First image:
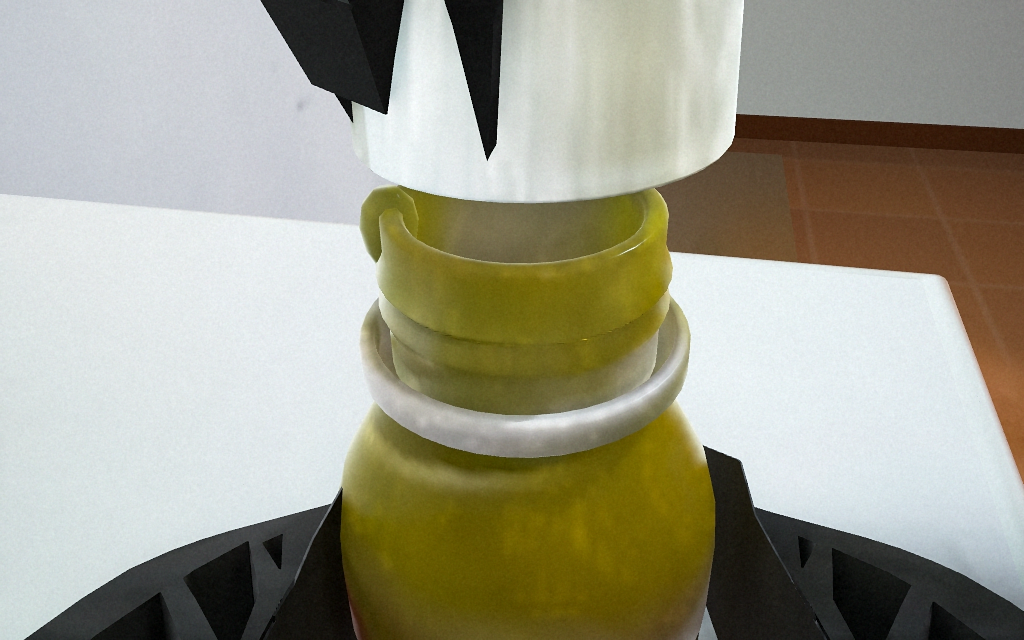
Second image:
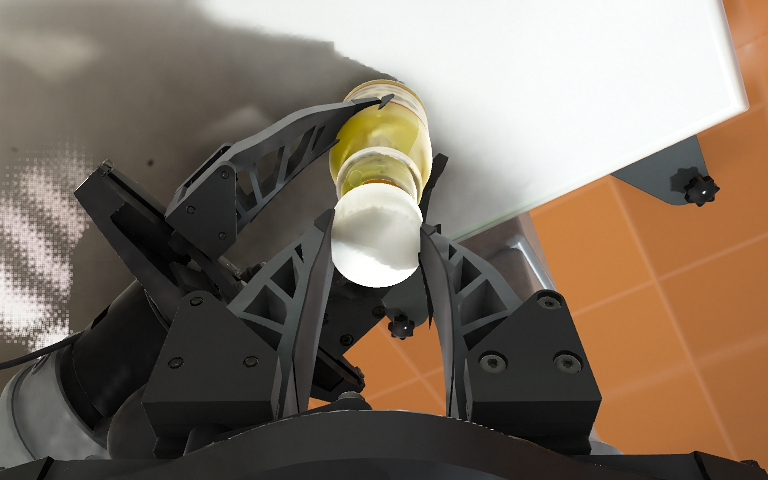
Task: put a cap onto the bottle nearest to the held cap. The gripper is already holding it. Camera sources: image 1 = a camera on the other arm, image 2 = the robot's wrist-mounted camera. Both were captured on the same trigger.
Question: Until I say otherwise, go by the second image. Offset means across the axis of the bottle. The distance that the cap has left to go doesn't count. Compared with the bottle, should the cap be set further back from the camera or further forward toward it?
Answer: Further forward
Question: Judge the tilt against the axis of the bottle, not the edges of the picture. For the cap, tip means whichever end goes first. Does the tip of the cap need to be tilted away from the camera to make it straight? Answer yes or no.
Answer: no
